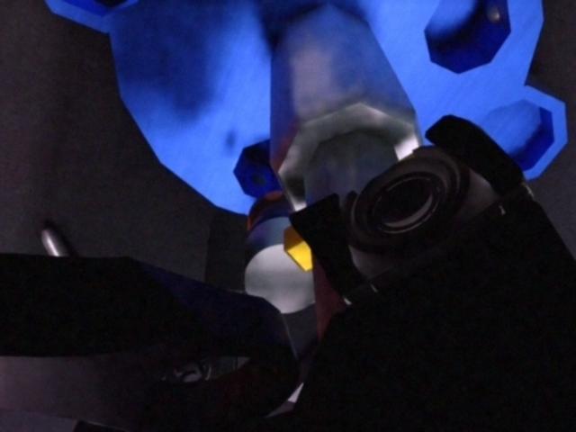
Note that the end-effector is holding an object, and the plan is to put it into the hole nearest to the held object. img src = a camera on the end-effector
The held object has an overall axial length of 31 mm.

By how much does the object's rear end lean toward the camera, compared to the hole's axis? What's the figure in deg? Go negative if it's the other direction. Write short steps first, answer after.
If it were straight, the object would be seen about 36° from end-on
It's seen about 26° from end-on
Its rear end leans 36 - 26 = 10° toward the camera, so its leading end points away from the camera
So: +10
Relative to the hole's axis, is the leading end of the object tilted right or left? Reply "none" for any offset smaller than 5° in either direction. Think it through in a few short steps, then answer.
Leading end at (280, 218)
30 mm back along its center line: (284, 277)
If it were straight, that would be at (282, 296)
The difference has a component of 2.1 px right
At about 4.49 px/mm, that's 2.1 / 4.49 = 0.5 mm
Its rear end leans asin(0.5 / 30) = 1° that way, so its leading end points left
So: none
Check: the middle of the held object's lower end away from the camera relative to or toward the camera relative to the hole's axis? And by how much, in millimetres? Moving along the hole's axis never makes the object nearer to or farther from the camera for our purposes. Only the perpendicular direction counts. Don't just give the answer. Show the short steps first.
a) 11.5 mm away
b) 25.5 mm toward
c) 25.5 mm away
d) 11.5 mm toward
Leading end at (280, 218), hole at (270, 171)
Gap along the axis ≈ 5.5 mm
Pushed straight in, it lands at (280, 207)
Its miss has a component of 35.2 px away from the camera
Scale that way ≈ 3.06 px/mm
Offset = 35.2 / 3.06 = 11.5 mm
So: a
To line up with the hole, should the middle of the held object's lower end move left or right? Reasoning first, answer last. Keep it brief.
Leading end at (280, 218), hole at (270, 171)
Gap along the axis ≈ 5.5 mm
Pushed straight in, it lands at (280, 207)
Its miss has a component of 9.4 px right
Scale that way ≈ 3.64 px/mm
Offset = 9.4 / 3.64 = 2.6 mm
So: Left
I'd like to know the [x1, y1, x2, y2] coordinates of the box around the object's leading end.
[247, 188, 313, 247]
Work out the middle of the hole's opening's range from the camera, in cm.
13.8 cm
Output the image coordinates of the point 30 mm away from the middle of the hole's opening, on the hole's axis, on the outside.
(270, 241)
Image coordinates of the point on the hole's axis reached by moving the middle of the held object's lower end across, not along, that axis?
(270, 182)
